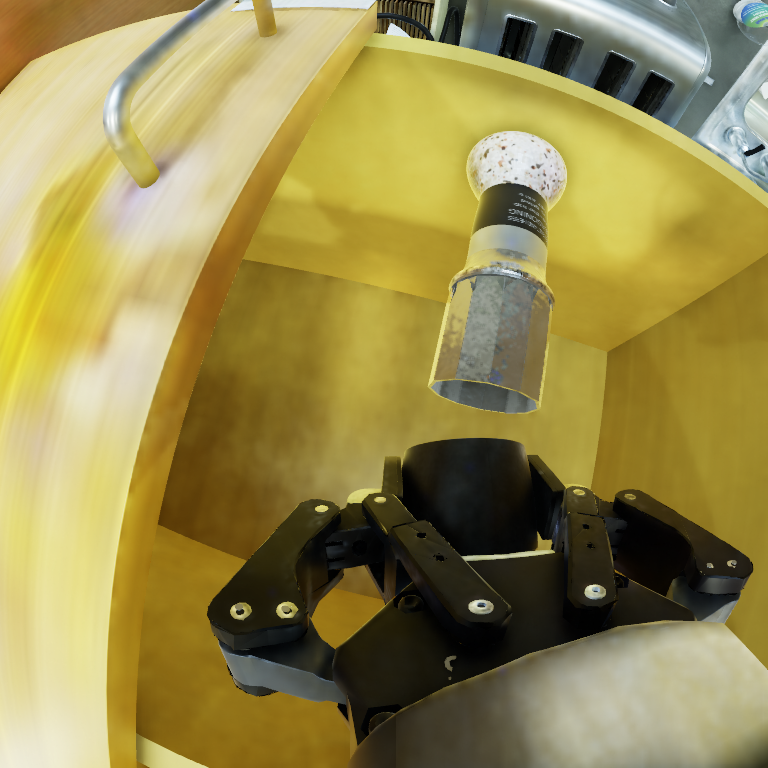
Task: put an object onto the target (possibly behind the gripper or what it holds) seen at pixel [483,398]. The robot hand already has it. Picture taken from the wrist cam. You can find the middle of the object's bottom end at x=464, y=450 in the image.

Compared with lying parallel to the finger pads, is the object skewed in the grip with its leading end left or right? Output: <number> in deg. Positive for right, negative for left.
0
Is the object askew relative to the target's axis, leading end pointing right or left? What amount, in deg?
Left, 15 degrees
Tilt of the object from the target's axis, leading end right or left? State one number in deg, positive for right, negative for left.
-15
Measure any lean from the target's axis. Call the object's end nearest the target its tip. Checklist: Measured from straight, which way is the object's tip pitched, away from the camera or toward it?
The tip is pitched 5° away from the camera.
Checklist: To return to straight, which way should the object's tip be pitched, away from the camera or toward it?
The tip should be pitched 5° toward the camera.
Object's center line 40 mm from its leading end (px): x=466, y=545
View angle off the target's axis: 76 degrees
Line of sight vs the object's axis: 80 degrees
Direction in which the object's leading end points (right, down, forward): [0.01, -0.94, 0.35]
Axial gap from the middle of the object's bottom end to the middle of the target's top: 23.9 mm
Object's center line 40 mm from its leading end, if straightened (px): x=442, y=542
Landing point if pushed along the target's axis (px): x=476, y=396
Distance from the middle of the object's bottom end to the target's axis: 3.5 mm
